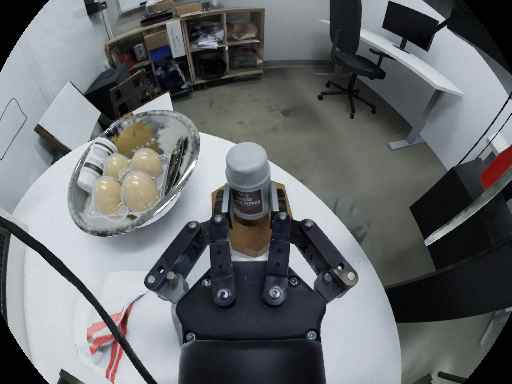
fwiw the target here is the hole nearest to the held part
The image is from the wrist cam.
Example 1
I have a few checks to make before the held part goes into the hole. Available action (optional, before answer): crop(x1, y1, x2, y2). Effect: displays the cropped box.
crop(200, 140, 330, 270)
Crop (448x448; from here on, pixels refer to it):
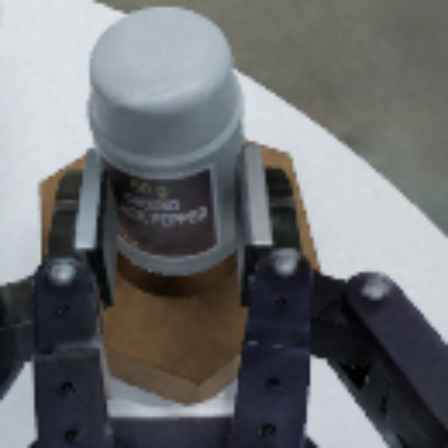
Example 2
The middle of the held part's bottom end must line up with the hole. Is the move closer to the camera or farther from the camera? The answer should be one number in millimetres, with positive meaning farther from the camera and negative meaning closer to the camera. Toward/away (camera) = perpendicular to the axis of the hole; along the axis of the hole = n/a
-0.2
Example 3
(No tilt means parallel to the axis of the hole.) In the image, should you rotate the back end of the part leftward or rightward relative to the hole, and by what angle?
Rightward, 4°
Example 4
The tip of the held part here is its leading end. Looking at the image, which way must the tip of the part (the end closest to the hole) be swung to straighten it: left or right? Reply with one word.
left
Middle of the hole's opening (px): [176, 232]
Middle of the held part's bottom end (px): [178, 209]
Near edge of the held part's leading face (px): [178, 276]
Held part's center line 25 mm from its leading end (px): [172, 162]
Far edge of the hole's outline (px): [176, 172]
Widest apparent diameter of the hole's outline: 142 px
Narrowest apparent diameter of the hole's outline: 125 px
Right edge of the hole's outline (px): [246, 232]
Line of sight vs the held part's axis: 30°
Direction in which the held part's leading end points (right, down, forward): [0.04, 0.54, 0.84]
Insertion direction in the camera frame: [-0.02, 0.53, 0.85]
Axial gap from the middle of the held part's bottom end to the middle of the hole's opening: 14.7 mm
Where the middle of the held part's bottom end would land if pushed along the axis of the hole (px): [178, 231]
